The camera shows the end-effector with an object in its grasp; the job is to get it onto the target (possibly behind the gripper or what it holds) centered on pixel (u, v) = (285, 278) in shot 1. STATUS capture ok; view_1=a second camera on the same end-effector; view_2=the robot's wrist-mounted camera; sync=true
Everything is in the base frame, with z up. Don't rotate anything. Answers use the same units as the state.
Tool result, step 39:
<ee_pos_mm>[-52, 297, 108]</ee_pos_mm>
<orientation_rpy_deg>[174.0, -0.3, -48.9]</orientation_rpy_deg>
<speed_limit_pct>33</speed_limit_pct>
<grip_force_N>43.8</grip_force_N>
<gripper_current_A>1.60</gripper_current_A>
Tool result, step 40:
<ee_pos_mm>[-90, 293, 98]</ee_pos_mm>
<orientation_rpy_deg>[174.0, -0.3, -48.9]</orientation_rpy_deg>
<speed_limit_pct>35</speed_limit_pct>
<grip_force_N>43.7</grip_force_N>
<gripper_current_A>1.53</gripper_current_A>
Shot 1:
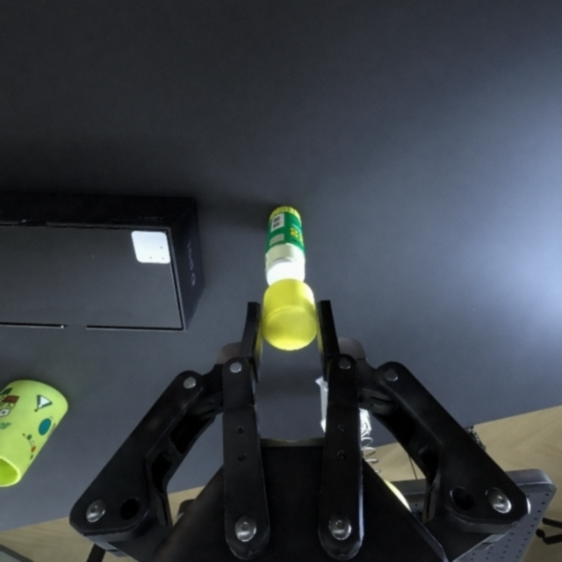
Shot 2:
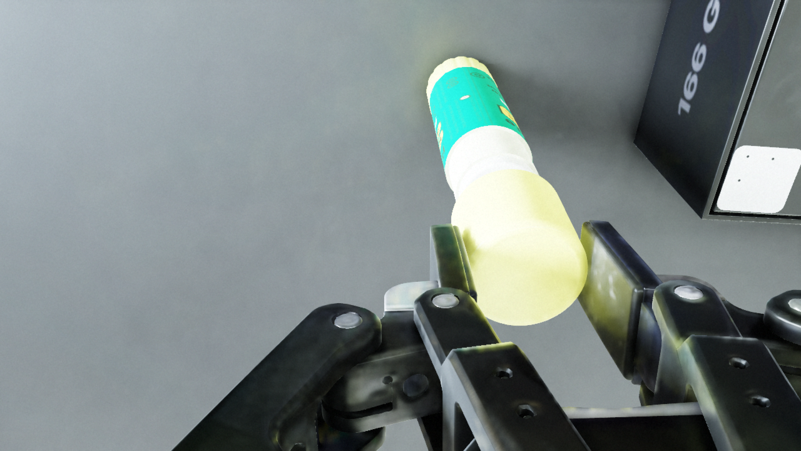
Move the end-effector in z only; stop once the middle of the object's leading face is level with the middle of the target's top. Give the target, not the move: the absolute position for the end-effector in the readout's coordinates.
[-90, 293, 79]

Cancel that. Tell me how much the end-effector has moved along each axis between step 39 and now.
[-38, -4, -10]

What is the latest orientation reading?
[174.0, -0.3, -48.9]

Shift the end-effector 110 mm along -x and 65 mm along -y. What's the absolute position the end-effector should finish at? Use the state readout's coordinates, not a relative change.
[-200, 228, 98]
